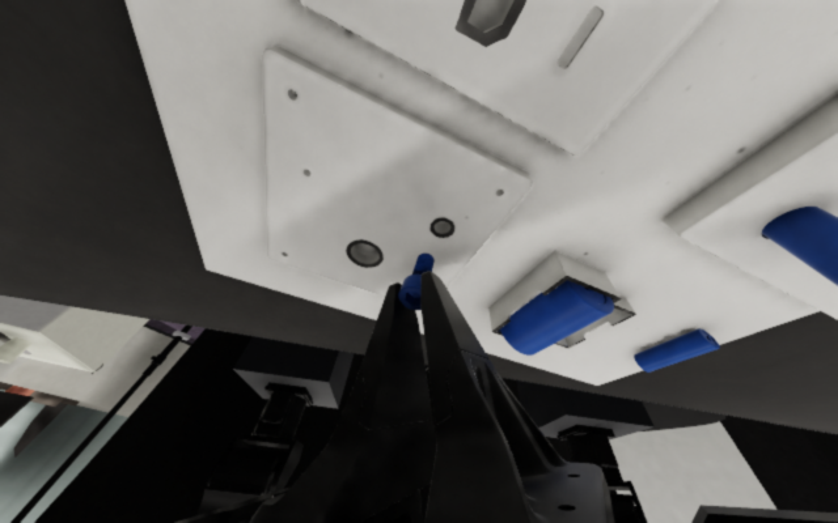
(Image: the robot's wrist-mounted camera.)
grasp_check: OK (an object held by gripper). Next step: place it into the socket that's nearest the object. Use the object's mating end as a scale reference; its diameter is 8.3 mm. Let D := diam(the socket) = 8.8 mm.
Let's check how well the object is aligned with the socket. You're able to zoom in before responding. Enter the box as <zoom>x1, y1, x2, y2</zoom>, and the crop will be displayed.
<zoom>370, 190, 510, 330</zoom>
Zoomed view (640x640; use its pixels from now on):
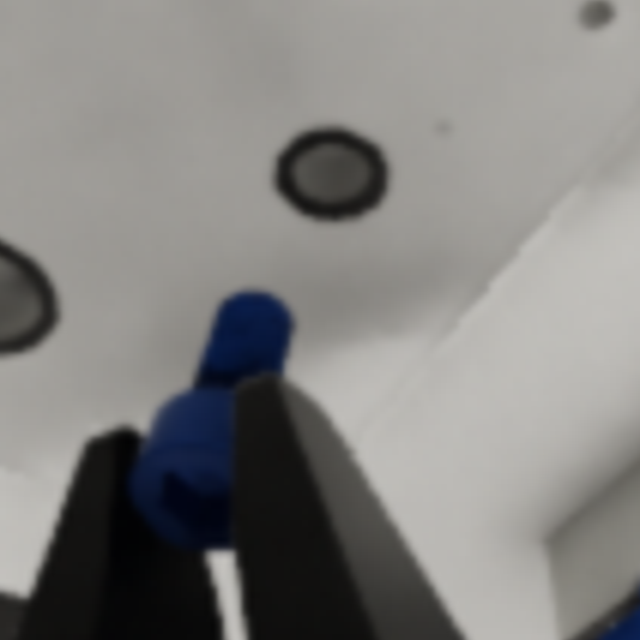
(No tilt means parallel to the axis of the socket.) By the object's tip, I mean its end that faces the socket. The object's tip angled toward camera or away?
away
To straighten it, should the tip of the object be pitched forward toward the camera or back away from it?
The tip should be pitched forward toward the camera.
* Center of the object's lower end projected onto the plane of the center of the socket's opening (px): x=264, y=223
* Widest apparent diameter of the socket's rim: 80 px
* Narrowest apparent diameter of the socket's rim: 63 px
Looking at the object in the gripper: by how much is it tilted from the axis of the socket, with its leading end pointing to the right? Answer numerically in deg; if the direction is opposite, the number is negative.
5.8
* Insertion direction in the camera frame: [0.09, -0.70, 0.71]
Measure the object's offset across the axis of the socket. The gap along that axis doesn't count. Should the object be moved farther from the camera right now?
No
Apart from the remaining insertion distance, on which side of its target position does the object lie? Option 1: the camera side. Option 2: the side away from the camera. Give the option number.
2
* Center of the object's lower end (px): x=255, y=319
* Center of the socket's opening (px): x=331, y=176
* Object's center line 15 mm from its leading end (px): x=230, y=404
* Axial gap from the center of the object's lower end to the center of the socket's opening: 16.3 mm
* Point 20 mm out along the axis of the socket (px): x=327, y=296
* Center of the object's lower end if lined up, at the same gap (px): x=328, y=272
